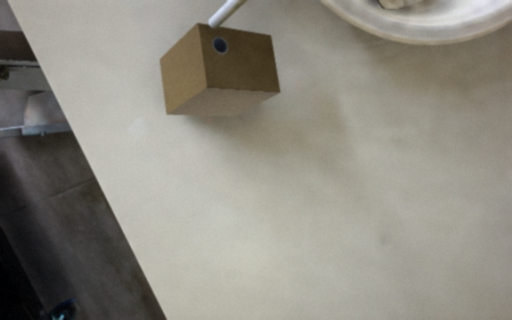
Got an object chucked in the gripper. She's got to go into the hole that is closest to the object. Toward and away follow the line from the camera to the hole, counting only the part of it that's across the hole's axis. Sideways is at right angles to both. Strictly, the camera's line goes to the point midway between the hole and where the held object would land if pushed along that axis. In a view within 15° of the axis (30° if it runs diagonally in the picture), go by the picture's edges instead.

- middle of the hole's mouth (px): (220, 45)
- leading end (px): (213, 23)
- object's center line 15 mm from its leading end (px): (232, 5)
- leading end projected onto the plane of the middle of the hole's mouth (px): (207, 29)
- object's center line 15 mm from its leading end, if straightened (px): (233, 4)

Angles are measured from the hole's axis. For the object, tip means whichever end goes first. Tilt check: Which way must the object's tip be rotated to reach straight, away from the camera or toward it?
The tip must be rotated 4° toward the camera.

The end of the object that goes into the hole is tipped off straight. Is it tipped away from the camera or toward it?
away
